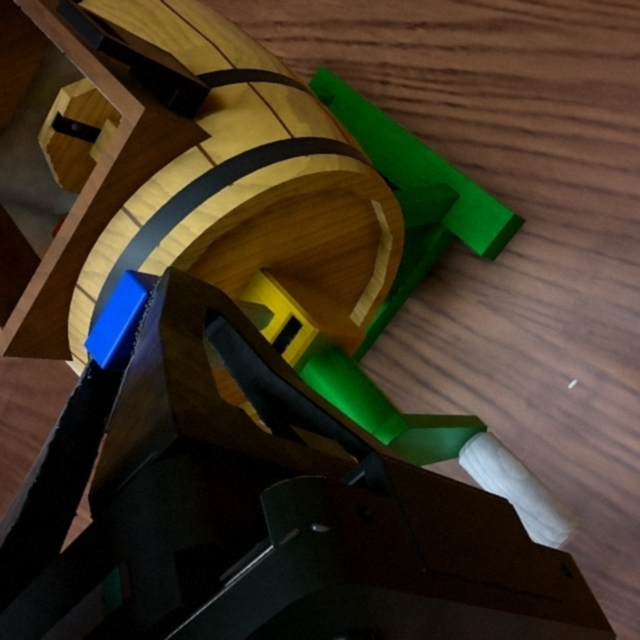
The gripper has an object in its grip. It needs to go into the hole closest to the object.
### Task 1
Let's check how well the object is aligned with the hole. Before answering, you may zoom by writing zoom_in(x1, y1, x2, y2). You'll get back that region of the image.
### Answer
zoom_in(0, 170, 350, 520)
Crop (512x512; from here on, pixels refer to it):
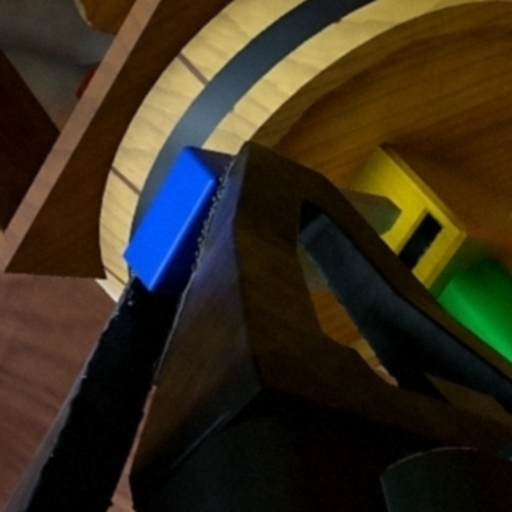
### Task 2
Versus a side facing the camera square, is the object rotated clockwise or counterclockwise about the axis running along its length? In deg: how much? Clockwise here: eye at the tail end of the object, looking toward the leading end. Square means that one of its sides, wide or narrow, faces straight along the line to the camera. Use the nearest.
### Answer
clockwise, 31.1°
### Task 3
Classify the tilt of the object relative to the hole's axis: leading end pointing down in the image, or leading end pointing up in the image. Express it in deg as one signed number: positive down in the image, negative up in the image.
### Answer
+0.3
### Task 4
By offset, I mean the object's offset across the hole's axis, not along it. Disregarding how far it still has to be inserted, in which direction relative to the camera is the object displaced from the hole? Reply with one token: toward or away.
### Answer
toward
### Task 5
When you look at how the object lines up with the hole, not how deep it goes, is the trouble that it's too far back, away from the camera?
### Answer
No
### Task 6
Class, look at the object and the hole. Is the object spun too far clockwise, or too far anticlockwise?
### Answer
anticlockwise
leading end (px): (375, 246)
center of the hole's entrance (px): (404, 258)
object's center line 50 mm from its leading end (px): (169, 219)
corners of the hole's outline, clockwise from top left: (425, 209), (441, 226), (384, 306), (369, 289)
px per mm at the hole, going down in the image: 4.9
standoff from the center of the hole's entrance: 1.52 cm
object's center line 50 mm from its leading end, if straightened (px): (167, 220)
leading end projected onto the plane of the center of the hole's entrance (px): (423, 252)
